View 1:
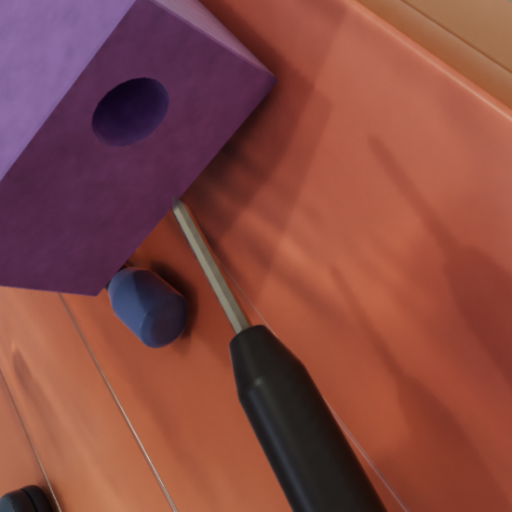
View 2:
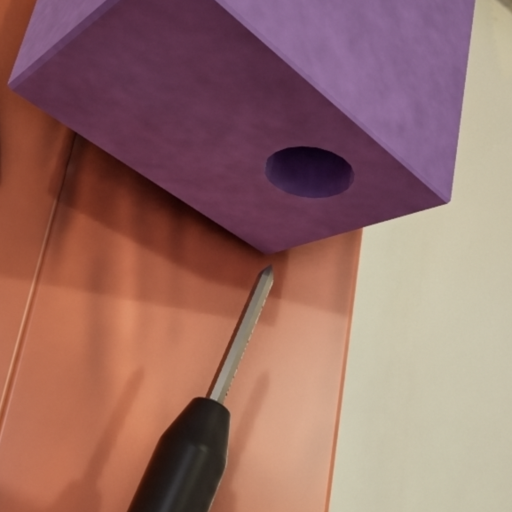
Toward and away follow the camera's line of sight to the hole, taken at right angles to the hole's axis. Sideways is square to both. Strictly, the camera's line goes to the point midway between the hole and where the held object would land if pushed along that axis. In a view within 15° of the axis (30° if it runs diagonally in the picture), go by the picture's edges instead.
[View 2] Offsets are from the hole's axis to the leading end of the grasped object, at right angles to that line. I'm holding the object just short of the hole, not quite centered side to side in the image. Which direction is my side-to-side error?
Leftward.

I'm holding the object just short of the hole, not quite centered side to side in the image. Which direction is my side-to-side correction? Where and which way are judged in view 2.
Rightward.

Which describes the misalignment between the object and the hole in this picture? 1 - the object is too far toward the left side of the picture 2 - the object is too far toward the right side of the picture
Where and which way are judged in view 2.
1

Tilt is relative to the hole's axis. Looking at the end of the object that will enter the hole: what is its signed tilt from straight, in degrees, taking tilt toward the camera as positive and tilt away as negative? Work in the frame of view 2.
-4°

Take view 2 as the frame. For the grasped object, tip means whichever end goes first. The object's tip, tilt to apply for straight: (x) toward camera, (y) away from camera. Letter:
x

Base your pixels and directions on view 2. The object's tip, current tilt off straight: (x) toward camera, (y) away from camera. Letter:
y

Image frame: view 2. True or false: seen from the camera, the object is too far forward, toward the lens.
True

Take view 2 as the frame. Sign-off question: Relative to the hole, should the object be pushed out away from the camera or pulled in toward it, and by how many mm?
Out away from the camera, 1 mm

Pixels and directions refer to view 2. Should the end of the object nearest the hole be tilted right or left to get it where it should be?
left
